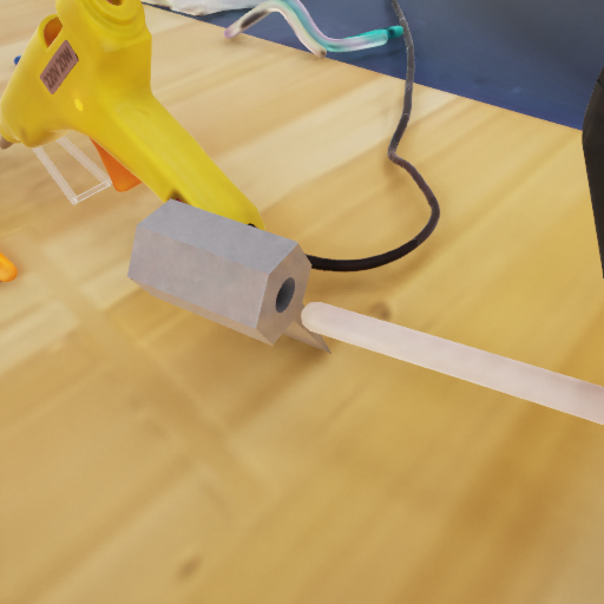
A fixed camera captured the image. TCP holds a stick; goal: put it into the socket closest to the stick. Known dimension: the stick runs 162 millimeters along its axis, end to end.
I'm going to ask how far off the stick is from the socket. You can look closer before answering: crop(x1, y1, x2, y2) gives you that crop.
crop(250, 230, 430, 410)
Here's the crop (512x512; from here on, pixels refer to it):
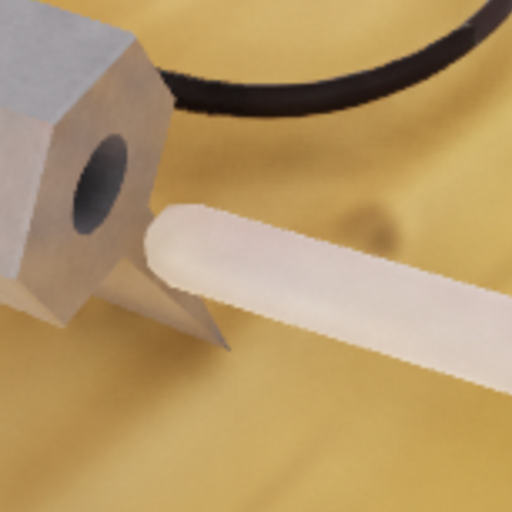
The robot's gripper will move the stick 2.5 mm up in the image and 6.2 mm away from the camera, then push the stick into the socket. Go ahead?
No. That move goes the wrong way. Swing the stick's tail end 3° down in the image and 3° away from the camera, pivoting on its leading end. Move the stick 2.5 mm up in the image and 6.2 mm towards the camera. Then guide it straight in.
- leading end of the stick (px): [152, 234]
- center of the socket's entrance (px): [100, 185]
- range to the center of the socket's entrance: 16.8 cm
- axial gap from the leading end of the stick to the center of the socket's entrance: 3.9 mm
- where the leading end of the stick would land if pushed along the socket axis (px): [115, 220]
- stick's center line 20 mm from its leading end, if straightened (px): [352, 311]
